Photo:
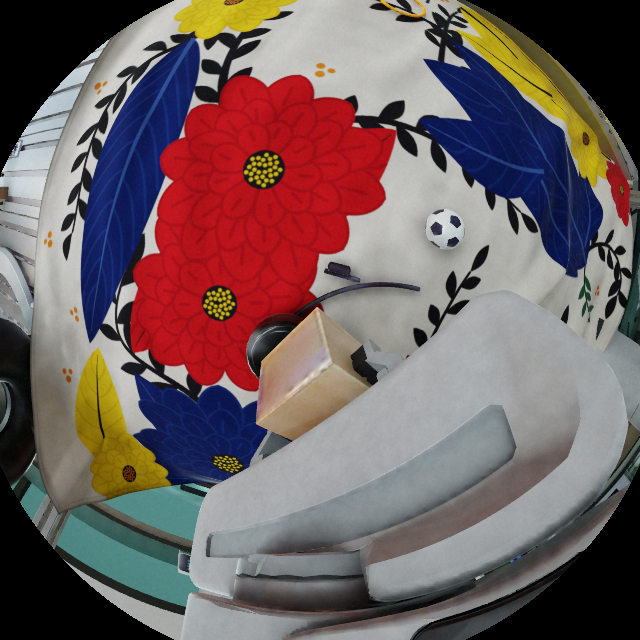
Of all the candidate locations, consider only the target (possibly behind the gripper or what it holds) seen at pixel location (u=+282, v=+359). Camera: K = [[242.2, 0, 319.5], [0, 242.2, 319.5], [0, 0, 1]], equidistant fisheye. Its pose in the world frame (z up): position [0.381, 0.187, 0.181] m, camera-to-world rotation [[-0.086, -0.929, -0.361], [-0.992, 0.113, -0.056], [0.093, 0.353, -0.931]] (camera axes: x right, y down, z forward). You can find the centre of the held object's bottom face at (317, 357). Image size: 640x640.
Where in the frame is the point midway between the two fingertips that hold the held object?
(324, 388)
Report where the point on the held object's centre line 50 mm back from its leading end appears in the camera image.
(327, 409)
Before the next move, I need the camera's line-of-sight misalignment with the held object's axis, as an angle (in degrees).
38.3 deg
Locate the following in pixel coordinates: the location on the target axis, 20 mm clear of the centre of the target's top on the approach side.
(281, 373)
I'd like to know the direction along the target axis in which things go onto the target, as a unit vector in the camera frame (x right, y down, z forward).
[-0.09, -0.35, 0.93]
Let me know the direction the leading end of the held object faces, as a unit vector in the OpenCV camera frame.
[-0.13, -0.48, 0.87]
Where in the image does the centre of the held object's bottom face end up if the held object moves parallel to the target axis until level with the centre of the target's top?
(316, 350)
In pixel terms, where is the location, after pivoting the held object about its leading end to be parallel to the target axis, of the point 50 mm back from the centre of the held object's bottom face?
(325, 400)
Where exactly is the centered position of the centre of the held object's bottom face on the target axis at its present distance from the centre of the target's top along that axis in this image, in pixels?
(282, 367)
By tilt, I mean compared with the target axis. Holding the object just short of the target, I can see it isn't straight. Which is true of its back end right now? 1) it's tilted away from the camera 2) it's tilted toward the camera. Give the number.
1
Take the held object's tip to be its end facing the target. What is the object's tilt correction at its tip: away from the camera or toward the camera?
The tip needs 8.1° away from the camera.
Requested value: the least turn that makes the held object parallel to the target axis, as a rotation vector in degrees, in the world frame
[-1, 8, 0]
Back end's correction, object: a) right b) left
b
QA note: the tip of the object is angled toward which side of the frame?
Left
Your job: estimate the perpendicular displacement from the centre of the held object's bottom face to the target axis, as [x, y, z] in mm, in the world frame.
[-4.9, 27.0, 0.0]
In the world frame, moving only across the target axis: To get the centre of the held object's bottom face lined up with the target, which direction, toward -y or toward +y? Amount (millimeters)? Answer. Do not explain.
+y, 27.0 mm
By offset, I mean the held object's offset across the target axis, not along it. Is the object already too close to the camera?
Yes
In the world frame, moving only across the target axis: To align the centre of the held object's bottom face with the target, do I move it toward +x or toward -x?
-x
